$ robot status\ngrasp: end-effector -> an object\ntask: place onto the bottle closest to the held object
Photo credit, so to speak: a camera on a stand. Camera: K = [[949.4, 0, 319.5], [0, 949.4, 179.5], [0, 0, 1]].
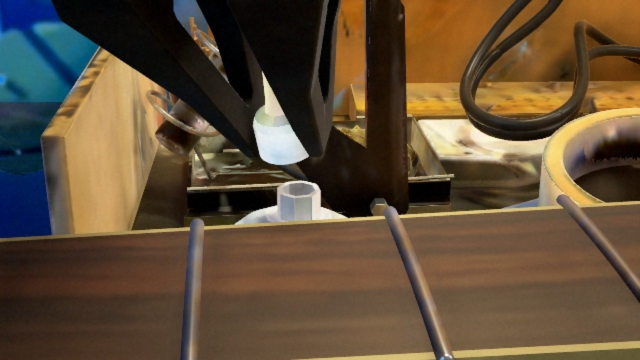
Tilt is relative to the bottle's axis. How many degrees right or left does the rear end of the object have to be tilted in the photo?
9.8° right.

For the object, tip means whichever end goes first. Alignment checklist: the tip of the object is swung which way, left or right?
right

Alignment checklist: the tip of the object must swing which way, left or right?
left

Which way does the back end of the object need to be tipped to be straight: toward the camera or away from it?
The back end needs to be tipped away from the camera.

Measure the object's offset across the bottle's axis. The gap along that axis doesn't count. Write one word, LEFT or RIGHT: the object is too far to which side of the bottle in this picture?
LEFT
